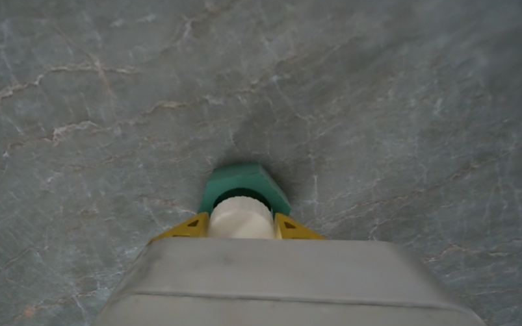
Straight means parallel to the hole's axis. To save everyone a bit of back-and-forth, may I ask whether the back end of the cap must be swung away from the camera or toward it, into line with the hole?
Toward
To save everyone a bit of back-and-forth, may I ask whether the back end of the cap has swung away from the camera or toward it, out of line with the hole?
Away
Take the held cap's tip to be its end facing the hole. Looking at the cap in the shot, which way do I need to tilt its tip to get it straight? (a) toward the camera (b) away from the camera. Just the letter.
b
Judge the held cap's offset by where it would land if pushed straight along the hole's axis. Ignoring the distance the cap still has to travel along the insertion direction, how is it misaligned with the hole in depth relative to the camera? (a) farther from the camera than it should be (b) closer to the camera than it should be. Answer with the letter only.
a
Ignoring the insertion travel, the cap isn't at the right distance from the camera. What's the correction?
Bring it closer to the camera.
